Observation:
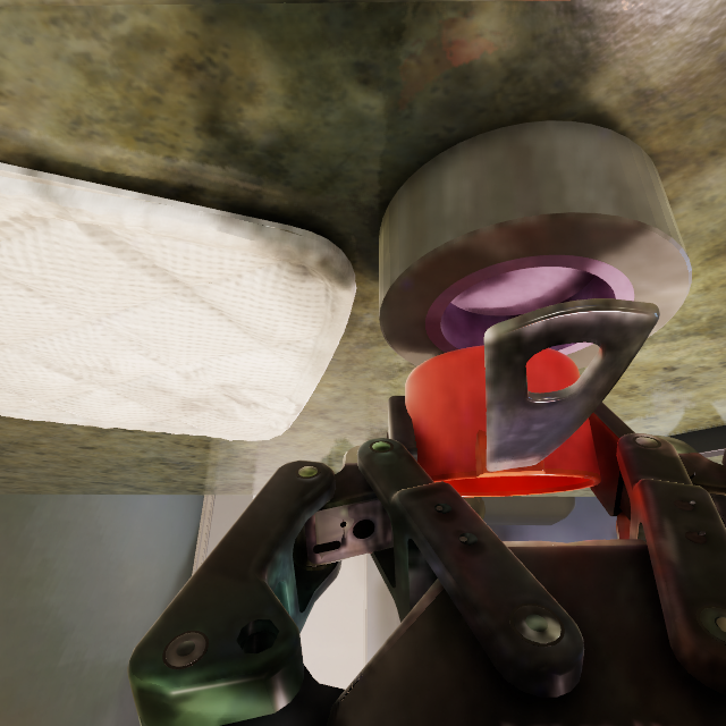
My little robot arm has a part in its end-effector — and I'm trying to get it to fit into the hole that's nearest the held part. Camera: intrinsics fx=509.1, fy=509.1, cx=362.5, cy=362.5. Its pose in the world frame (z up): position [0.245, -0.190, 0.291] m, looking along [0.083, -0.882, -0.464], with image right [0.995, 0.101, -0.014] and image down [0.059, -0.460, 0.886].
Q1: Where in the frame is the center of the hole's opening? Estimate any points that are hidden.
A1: (524, 319)

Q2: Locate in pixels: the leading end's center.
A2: (487, 370)

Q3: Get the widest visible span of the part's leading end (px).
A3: 164 px

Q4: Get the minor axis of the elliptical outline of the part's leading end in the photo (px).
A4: 51 px

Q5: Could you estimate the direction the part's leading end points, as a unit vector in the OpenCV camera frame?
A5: [-0.01, -0.94, 0.34]

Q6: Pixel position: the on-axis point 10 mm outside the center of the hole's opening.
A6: (529, 346)

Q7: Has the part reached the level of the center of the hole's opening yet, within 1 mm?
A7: No

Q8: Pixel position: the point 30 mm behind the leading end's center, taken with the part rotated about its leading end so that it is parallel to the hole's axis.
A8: (498, 465)

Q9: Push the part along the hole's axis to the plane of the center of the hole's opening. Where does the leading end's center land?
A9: (482, 324)

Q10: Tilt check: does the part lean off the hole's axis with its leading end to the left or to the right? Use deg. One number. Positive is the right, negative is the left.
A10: 1

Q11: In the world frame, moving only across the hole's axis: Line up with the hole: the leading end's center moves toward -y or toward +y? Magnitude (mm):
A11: +y, 4.4 mm

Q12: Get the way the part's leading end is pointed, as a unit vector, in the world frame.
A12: [-0.04, 0.13, -0.99]

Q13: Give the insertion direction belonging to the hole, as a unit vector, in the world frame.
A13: [0.00, 0.00, -1.00]

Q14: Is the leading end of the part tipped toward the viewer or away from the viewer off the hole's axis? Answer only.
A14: Toward

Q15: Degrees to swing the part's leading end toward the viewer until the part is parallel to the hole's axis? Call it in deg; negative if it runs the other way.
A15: -8

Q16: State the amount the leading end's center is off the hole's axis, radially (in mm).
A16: 13.1 mm

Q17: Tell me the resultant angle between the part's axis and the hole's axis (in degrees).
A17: 8 degrees
